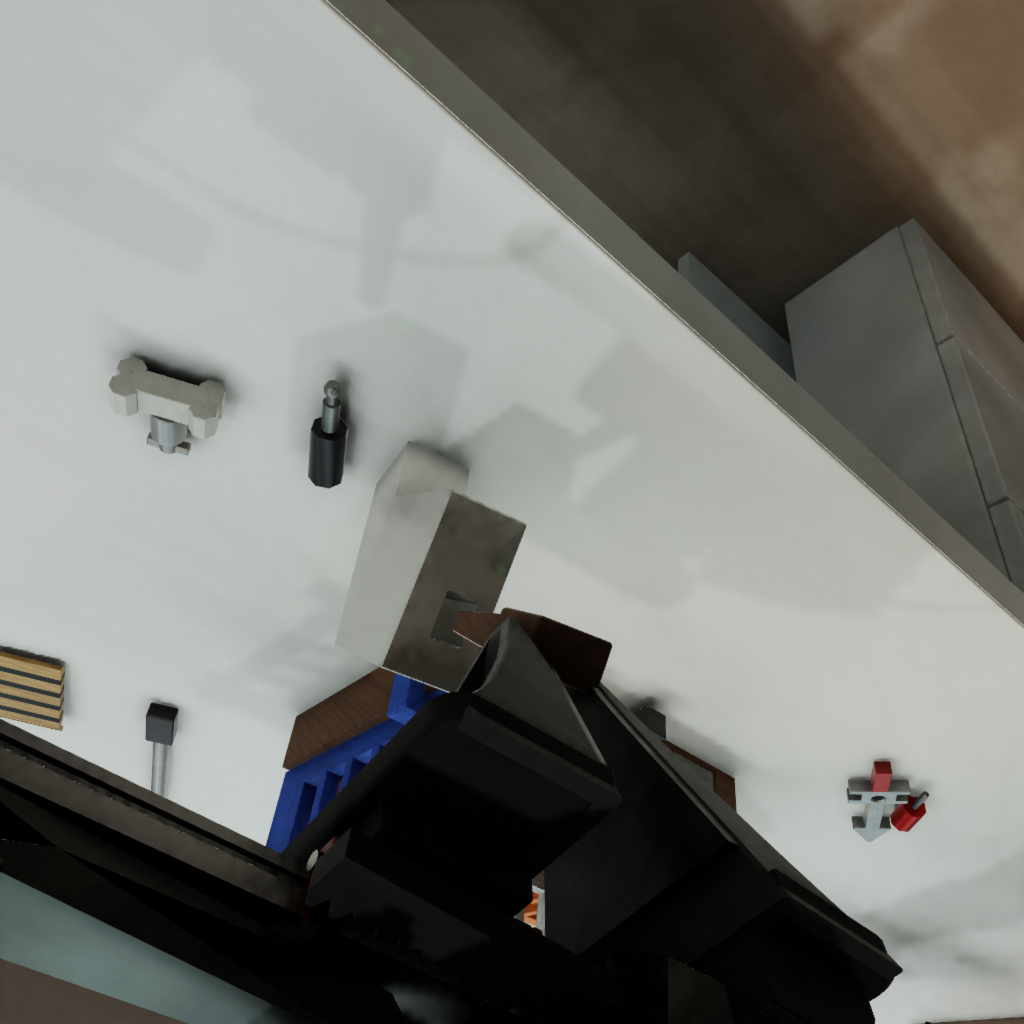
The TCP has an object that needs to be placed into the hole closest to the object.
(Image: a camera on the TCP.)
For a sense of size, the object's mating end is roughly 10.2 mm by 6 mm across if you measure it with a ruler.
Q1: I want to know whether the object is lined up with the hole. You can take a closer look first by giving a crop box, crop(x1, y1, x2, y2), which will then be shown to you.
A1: crop(360, 550, 490, 680)
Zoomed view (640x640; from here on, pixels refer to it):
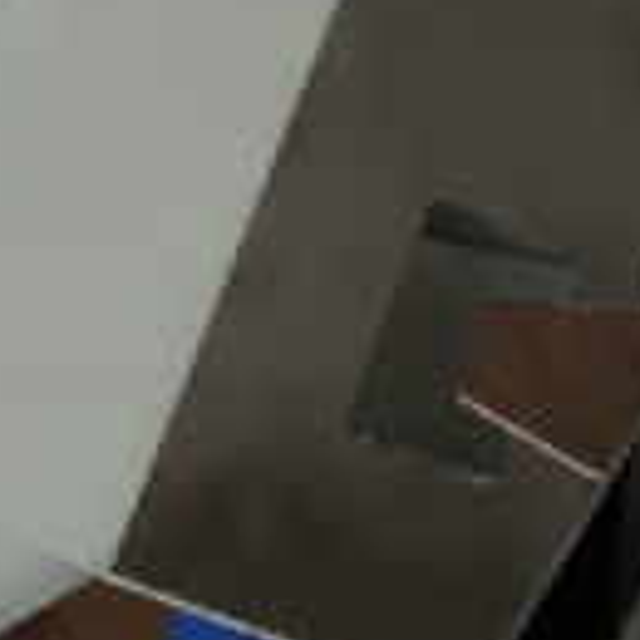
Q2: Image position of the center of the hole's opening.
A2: [462, 343]
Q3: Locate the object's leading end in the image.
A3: [517, 363]
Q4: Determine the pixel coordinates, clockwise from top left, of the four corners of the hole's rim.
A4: [432, 195], [583, 258], [493, 491], [339, 431]
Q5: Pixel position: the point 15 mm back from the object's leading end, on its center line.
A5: [622, 396]
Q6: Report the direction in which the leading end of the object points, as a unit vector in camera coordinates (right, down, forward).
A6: [-0.39, 0.00, 0.92]
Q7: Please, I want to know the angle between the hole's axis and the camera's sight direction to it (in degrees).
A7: 20°
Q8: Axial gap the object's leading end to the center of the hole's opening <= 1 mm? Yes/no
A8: no
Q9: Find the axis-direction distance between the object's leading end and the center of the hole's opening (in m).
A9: 0.0184 m
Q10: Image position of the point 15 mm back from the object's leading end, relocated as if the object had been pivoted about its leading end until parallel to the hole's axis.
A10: [621, 390]
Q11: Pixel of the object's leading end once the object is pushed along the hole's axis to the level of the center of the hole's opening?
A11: [404, 335]
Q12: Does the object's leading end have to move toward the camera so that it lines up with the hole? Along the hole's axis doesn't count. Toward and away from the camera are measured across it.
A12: no
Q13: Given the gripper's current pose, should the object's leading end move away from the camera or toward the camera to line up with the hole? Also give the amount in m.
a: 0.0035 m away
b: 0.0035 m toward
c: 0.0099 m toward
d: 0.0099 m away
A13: a
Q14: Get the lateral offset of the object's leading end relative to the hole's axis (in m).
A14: 0.0035 m
